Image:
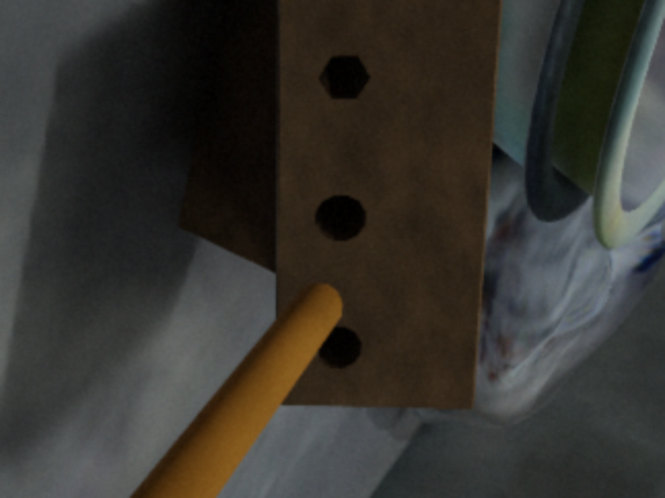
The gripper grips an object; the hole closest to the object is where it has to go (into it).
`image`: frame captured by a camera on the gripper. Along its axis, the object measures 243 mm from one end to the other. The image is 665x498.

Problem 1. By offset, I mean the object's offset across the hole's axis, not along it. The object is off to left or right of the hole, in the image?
Left

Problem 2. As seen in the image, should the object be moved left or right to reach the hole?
Right

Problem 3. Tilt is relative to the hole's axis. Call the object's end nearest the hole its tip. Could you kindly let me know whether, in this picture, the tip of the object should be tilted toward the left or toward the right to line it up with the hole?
The tip should be tilted toward the left.

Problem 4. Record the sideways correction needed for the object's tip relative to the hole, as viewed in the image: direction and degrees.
Left, 16.5°

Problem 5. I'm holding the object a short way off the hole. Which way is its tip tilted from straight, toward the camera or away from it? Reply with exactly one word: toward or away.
away

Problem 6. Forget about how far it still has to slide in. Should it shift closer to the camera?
No
